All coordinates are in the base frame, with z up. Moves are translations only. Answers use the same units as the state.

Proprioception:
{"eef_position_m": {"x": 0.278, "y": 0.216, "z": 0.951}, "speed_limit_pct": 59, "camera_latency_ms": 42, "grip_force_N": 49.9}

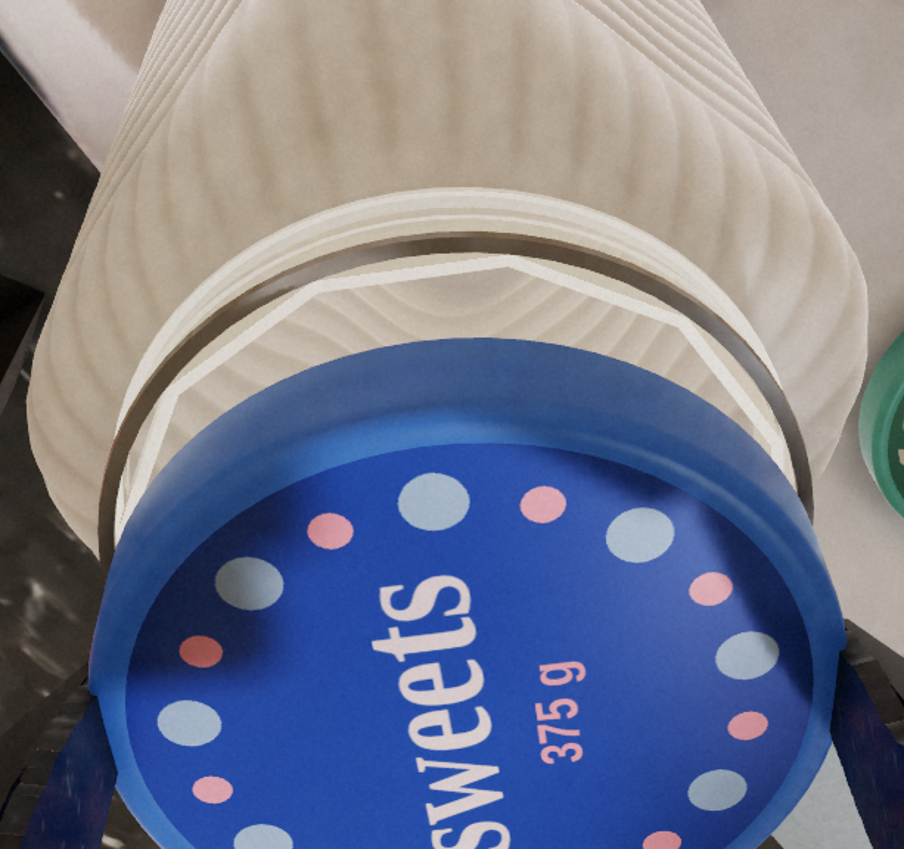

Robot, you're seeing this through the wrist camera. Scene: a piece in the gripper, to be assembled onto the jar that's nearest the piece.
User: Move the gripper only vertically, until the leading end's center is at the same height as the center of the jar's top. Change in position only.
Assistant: {"x": 0.000, "y": 0.000, "z": -0.003}
